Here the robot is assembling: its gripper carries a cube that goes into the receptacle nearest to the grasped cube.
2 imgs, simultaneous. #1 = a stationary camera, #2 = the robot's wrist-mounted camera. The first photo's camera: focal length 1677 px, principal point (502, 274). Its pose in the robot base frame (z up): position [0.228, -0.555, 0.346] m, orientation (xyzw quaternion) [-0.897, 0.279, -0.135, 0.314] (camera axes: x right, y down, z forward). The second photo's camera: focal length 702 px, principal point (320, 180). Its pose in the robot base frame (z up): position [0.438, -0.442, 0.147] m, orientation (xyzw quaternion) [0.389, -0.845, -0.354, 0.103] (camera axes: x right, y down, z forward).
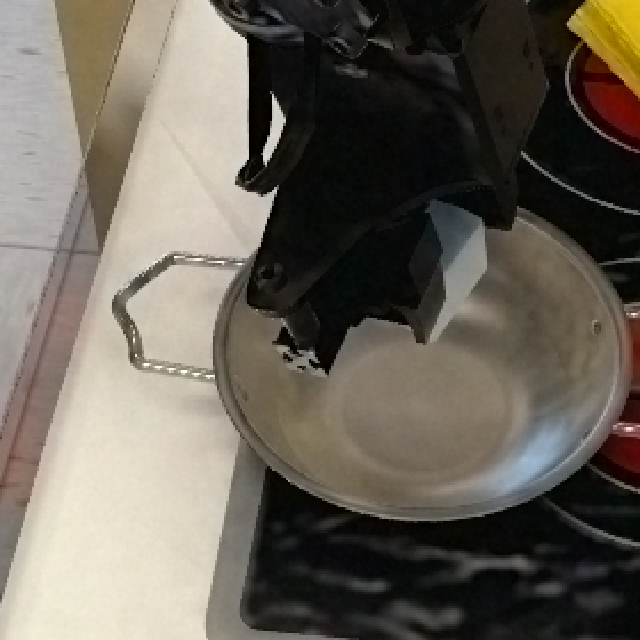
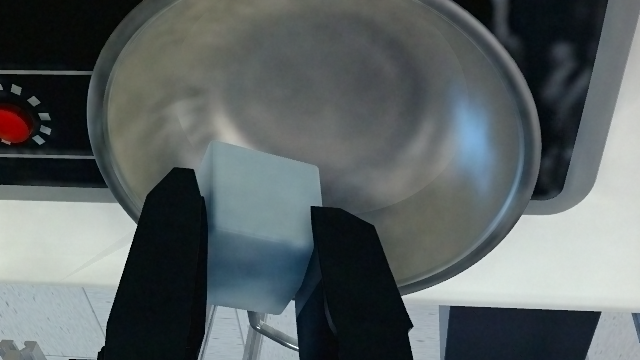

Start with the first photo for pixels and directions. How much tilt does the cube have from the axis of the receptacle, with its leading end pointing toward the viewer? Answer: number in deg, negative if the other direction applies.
-11
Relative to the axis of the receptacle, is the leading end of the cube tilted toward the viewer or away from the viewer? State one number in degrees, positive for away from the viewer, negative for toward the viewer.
11
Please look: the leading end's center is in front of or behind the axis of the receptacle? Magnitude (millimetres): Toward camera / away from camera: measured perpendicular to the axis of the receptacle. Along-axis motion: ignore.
behind, 13.5 mm
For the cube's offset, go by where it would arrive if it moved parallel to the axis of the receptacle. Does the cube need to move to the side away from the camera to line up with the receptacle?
No
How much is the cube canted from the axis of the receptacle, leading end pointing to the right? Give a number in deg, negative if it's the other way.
4
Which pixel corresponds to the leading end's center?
(417, 281)
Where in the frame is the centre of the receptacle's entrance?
(424, 339)
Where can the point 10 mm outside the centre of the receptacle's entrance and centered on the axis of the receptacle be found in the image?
(425, 312)
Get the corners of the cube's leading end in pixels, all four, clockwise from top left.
(401, 220), (488, 267), (433, 345), (344, 296)
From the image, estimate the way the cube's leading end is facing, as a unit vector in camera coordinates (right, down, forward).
[0.01, 0.49, 0.87]
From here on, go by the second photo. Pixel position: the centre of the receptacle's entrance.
(307, 166)
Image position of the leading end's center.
(246, 190)
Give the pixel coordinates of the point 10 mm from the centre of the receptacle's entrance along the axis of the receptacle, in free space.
(302, 198)
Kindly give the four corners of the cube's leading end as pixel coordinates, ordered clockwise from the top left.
(211, 136), (320, 164), (276, 235), (176, 214)
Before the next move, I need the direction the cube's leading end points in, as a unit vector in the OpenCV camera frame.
[-0.09, -0.72, 0.69]
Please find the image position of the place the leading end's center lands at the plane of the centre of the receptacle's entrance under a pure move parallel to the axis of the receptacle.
(250, 175)
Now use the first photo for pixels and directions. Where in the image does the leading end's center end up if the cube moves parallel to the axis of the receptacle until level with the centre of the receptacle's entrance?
(416, 294)
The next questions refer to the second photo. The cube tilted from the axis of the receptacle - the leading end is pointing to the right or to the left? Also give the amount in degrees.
left, 12 degrees
